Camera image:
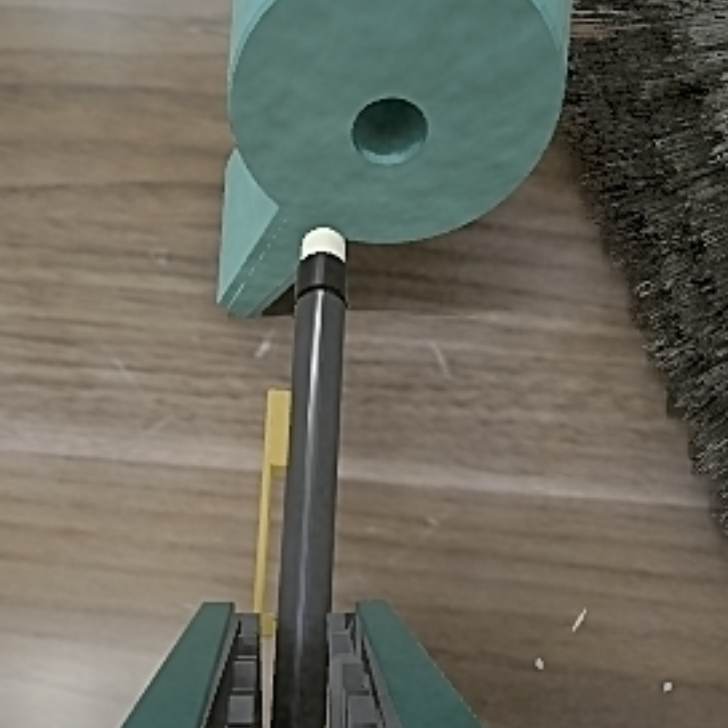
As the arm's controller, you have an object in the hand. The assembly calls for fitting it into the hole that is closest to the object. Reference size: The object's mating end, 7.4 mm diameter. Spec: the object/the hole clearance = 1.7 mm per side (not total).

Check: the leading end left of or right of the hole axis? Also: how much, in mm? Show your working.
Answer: Leading end at x=323, y=242, hole at x=389, y=133
Gap along the axis ≈ 15.8 mm
Pushed straight in, it lands at x=331, y=128
Its miss has a component of 57.4 px left
Scale that way ≈ 7.03 px/mm
Offset = 57.4 / 7.03 = 8.2 mm
So: 8.2 mm left
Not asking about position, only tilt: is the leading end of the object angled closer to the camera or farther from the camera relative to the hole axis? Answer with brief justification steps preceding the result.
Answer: If it were straight, the object would be seen about 56° from end-on
It's seen about 45° from end-on
Its tail end leans 56 - 45 = 11° closer to the camera, so its leading end points farther from the camera
So: farther
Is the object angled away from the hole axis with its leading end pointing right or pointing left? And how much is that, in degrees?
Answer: 1° left
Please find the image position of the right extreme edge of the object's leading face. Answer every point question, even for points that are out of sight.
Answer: x=345, y=243
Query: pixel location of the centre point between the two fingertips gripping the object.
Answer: x=295, y=690
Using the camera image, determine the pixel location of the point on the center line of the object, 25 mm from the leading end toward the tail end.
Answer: x=315, y=403
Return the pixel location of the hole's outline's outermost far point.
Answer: x=385, y=164
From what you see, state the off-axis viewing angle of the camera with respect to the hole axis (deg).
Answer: 50
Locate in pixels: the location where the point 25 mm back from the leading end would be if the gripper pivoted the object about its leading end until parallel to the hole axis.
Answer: x=311, y=419
